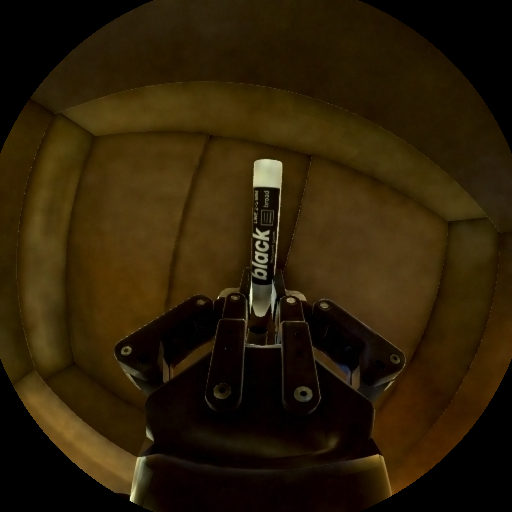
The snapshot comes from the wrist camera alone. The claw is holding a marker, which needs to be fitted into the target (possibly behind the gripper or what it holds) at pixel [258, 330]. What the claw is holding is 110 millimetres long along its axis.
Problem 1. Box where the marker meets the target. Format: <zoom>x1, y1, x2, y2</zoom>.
<zoom>200, 260, 320, 380</zoom>
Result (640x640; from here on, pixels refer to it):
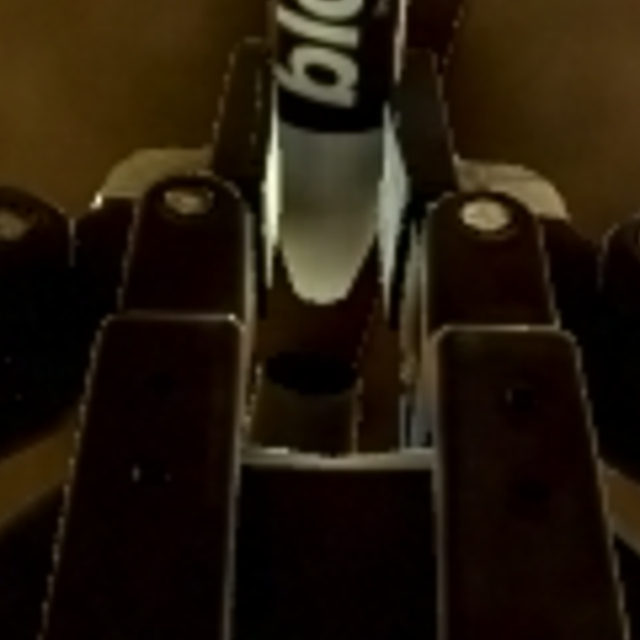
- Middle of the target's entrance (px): (309, 374)
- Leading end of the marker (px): (321, 287)
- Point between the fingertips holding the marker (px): (330, 96)
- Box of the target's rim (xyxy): [261, 353, 358, 396]
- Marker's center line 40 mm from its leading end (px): (337, 26)
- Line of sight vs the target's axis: 65°
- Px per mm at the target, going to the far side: 2.8
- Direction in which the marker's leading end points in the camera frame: [-0.04, 0.96, 0.26]
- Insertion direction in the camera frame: [-0.12, 0.99, 0.06]
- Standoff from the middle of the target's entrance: 14 mm
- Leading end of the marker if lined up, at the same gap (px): (322, 286)
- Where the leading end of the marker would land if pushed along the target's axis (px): (309, 374)
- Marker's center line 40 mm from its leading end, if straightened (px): (357, 16)
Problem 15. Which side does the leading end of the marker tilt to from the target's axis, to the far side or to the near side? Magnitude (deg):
Far side, 12°
